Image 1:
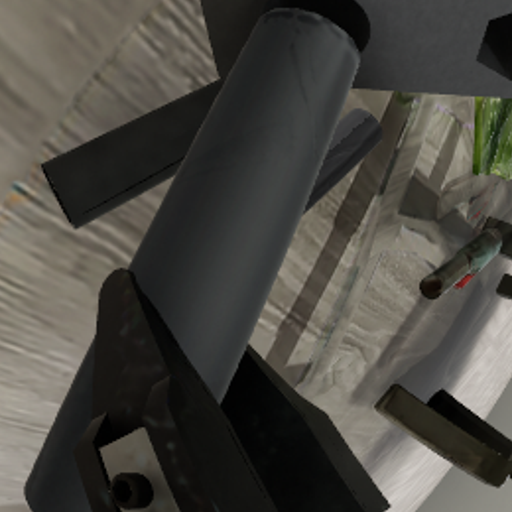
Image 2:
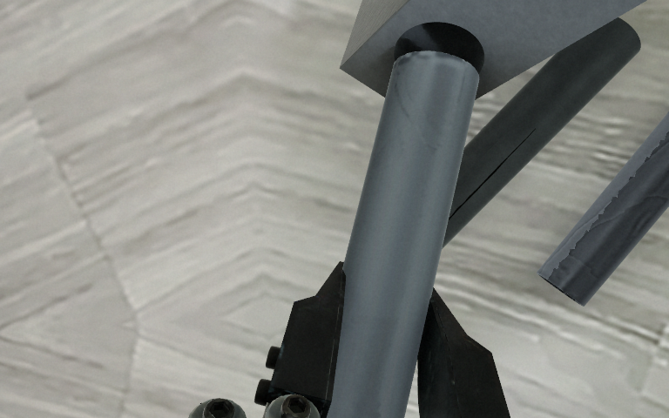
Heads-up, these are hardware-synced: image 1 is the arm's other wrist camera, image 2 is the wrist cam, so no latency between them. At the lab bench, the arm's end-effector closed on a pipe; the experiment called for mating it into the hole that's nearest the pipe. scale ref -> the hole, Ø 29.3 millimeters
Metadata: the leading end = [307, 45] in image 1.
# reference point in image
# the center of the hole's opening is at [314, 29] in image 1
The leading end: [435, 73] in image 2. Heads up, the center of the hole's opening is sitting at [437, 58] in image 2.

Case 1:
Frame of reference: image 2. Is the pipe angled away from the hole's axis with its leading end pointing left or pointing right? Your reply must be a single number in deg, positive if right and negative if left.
1
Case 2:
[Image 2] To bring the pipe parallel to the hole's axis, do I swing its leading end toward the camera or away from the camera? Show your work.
If it were straight, the pipe would be seen about 47° from end-on
It's seen about 63° from end-on
Its rear end leans 63 - 47 = 16° away from the camera, so its leading end points toward the camera
Final answer: Away
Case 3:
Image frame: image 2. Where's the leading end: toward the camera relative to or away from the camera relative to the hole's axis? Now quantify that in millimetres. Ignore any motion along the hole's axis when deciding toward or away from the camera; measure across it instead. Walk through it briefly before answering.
Image 2: leading end at [435, 73], hole at [437, 58]
Image 1: leading end at [307, 45], hole at [314, 29]
Let g be the gap along the axis, d the offset away from image 2's camera, and s the offset to the right in image 2
s ≈ 0.3 mm
In image 2 it looks 4.6 mm out along the axis: 0.72 g + 0.7 d = 4.6
In image 1 it looks -1.0 mm across the axis (right is positive): -0.75 d + 0.66 s = -1.0
Solving: g = 4.8 mm, d = 1.6 mm
Final answer: Away, 1.6 mm
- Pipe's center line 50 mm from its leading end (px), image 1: [224, 228]
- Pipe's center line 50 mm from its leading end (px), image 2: [400, 220]
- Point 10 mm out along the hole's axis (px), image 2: [432, 81]
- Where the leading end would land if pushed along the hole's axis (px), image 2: [438, 62]
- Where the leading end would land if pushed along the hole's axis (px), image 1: [309, 32]
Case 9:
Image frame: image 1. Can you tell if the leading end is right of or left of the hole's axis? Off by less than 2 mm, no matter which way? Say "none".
none
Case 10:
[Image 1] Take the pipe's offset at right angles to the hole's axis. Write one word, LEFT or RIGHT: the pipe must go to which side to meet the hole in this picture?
RIGHT
